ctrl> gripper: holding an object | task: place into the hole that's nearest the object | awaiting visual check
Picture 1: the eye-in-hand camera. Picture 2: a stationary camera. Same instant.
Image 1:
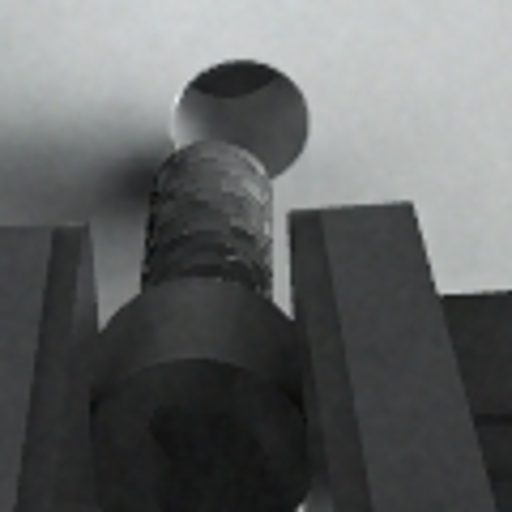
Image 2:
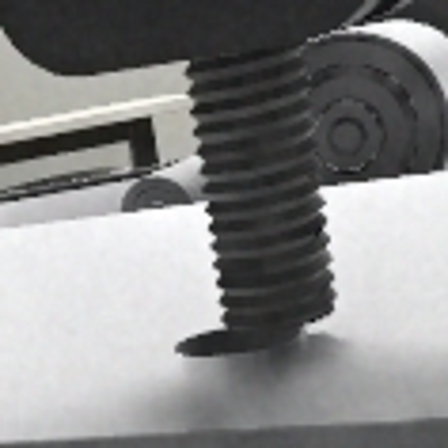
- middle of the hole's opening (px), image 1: (240, 125)
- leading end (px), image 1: (211, 193)
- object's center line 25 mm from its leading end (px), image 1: (198, 428)
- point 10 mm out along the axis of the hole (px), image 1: (249, 198)
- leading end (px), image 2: (279, 315)
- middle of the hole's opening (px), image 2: (236, 338)
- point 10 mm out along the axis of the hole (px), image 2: (216, 196)
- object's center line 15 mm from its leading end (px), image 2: (249, 88)
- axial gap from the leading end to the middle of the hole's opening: 1.8 mm
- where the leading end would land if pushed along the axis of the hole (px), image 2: (282, 341)
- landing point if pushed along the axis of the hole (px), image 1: (210, 180)
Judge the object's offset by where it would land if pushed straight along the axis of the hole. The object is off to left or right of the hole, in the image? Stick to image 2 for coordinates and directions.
Right
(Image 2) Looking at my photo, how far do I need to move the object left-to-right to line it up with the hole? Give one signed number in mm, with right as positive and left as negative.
-3.1 mm
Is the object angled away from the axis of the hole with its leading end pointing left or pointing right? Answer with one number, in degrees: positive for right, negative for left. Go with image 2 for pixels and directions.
0.2
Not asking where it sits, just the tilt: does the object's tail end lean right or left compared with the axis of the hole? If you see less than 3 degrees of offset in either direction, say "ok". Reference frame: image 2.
ok
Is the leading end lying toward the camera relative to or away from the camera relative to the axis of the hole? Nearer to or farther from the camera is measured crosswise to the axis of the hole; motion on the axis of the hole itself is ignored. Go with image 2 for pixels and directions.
toward
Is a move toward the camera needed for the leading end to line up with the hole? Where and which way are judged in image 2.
no
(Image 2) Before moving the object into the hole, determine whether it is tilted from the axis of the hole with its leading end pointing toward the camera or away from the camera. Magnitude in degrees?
away, 4.3 degrees
